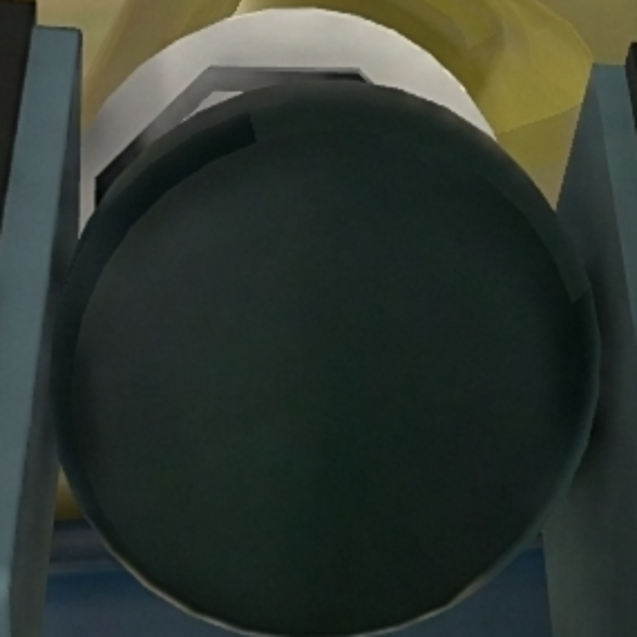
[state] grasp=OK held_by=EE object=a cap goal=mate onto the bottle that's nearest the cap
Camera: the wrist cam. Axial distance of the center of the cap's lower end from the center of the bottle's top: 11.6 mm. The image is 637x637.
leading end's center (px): (317, 338)
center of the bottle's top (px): (279, 258)
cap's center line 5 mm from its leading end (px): (321, 361)
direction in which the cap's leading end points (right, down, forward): [0.00, -0.03, 1.00]
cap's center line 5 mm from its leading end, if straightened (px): (314, 355)
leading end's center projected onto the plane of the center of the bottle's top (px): (323, 304)
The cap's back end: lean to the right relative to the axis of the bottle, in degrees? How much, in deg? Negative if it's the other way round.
5
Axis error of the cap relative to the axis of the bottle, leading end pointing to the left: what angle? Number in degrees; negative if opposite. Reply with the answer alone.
5
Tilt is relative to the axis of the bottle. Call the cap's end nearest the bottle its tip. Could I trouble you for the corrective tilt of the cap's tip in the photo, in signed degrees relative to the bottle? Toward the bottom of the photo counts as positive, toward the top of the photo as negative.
+4°
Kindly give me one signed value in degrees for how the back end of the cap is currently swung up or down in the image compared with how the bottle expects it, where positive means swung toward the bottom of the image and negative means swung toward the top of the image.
+4°
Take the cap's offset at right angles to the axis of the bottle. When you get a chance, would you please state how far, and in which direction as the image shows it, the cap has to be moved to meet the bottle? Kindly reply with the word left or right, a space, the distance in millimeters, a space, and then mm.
left 3 mm
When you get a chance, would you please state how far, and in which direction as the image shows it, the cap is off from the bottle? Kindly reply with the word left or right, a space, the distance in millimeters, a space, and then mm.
right 3 mm
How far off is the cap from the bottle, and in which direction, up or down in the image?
3 mm down
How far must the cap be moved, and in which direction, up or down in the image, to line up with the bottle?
3 mm up
